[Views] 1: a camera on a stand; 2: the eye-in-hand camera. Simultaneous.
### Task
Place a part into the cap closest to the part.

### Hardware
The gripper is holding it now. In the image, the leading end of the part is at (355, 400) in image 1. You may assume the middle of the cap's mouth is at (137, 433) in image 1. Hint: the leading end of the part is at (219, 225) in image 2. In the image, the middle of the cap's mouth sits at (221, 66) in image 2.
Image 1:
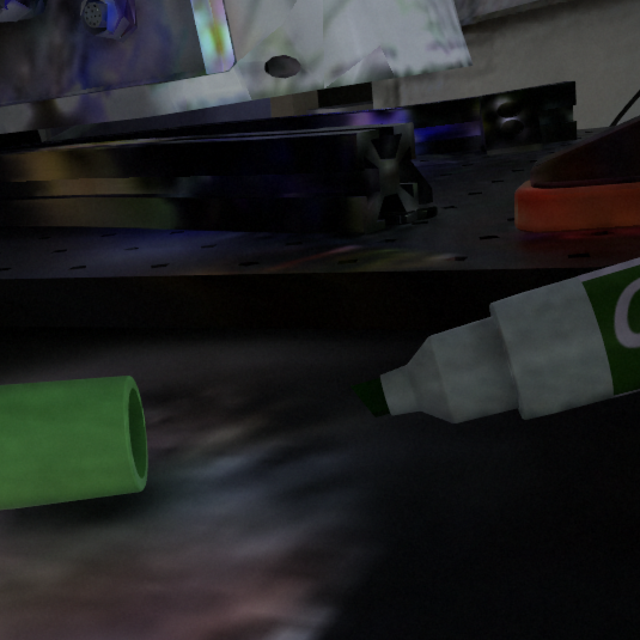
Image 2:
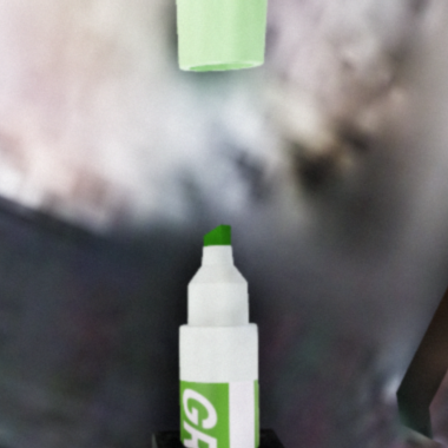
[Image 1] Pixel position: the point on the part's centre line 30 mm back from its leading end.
(566, 340)
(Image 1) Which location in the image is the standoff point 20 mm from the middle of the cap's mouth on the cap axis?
(272, 419)
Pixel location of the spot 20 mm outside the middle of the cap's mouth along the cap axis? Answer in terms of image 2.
(220, 167)
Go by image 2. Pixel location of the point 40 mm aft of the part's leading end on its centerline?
(221, 407)
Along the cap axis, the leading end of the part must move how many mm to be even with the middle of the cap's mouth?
32.0 mm
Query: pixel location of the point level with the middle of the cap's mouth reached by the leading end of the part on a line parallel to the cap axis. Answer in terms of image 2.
(220, 65)
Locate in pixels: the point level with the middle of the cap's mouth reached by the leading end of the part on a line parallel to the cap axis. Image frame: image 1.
(134, 423)
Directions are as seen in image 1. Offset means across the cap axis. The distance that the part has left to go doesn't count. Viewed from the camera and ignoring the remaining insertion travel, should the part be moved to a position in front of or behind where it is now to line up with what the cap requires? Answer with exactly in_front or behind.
behind
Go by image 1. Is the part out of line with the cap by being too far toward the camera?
Yes
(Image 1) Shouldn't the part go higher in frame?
No
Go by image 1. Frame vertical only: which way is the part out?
Toward the top
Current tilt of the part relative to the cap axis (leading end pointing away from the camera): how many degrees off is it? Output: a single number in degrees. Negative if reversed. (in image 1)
8
